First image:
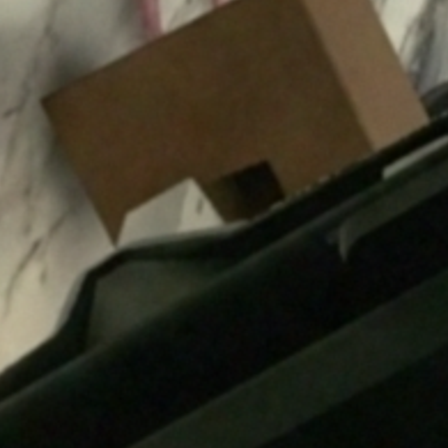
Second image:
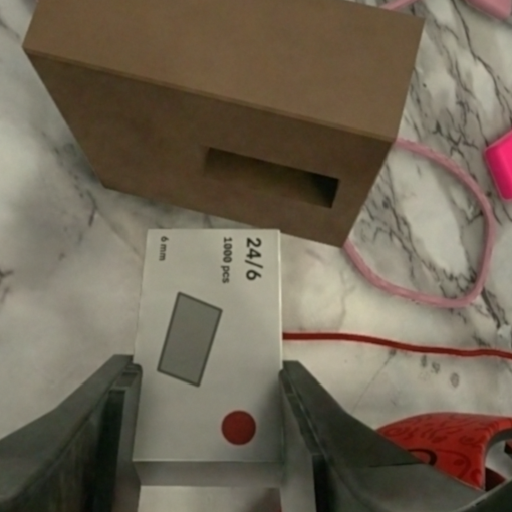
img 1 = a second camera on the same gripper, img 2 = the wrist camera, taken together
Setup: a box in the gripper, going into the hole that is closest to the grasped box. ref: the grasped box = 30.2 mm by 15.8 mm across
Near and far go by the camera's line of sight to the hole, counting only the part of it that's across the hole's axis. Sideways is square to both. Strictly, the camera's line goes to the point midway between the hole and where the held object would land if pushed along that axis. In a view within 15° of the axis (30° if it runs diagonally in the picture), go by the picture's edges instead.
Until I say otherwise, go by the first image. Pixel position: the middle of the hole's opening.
[266, 243]

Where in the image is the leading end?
[200, 252]

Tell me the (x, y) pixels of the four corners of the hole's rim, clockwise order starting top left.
[197, 186], [267, 159], [338, 303], [265, 323]

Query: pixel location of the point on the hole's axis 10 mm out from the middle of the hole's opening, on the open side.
[244, 262]

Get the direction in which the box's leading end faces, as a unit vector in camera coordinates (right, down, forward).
[0.11, -0.41, 0.91]

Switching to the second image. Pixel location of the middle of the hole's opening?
[266, 177]

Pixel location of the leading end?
[214, 248]

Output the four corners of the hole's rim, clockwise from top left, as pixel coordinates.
[193, 142], [341, 179], [331, 208], [200, 175]

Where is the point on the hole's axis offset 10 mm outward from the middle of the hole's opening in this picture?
[255, 216]

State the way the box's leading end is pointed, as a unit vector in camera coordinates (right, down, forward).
[0.01, -0.85, 0.53]

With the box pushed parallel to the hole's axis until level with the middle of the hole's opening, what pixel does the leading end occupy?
[236, 172]

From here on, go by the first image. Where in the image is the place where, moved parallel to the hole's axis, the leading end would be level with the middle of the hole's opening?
[246, 215]

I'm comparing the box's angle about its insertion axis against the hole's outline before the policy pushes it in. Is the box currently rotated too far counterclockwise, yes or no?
Yes.

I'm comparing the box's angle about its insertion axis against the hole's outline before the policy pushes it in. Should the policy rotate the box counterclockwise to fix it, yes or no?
No.

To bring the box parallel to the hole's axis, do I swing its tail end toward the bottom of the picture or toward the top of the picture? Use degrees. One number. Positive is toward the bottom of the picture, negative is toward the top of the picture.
-19

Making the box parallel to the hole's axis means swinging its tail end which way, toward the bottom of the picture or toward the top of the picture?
up

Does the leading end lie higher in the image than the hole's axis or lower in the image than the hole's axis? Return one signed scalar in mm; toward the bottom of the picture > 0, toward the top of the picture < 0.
-7.5

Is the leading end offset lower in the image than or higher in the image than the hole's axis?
higher

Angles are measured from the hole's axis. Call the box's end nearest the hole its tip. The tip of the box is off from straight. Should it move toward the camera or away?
toward

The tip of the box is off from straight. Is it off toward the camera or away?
away

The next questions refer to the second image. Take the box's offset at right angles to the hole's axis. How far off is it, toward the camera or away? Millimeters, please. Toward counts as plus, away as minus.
-2.0 mm

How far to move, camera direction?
2.0 mm toward the camera.

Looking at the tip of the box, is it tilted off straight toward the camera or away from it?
Away

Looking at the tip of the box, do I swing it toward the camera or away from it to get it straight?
Toward
